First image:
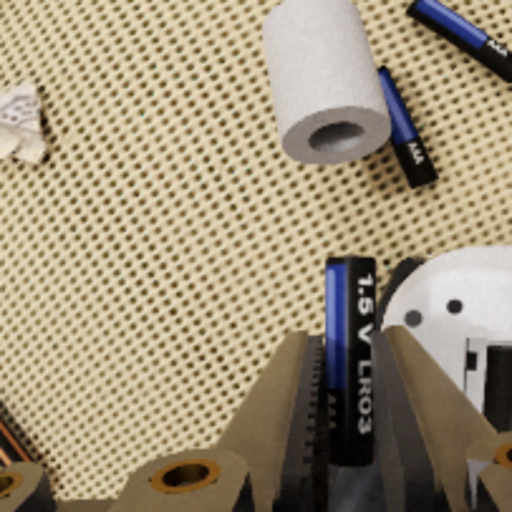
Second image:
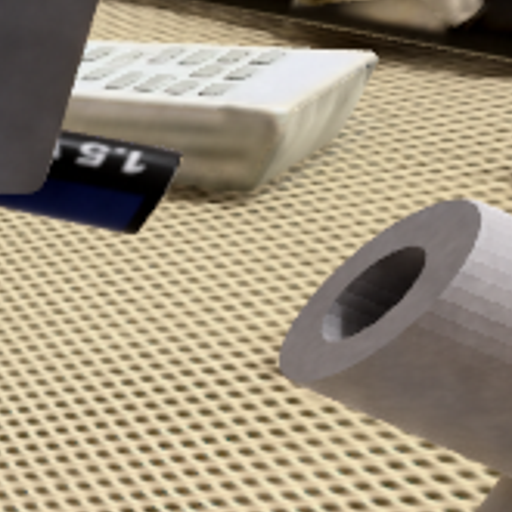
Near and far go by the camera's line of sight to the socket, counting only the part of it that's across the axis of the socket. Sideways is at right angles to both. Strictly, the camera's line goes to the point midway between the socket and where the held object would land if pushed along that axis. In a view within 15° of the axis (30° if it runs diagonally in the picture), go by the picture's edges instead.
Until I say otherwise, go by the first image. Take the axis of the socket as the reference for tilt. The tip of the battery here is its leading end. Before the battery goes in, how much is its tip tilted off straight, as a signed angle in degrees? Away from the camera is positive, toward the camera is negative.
-13.4°

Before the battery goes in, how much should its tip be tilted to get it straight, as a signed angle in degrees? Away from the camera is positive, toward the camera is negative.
+13.4°

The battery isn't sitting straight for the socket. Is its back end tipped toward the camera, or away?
Away

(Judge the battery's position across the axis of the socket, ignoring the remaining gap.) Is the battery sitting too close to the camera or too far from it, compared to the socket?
Too close

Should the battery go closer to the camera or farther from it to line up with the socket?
Farther

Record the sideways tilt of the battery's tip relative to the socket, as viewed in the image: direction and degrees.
Right, 11.1°

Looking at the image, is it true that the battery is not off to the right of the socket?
Yes
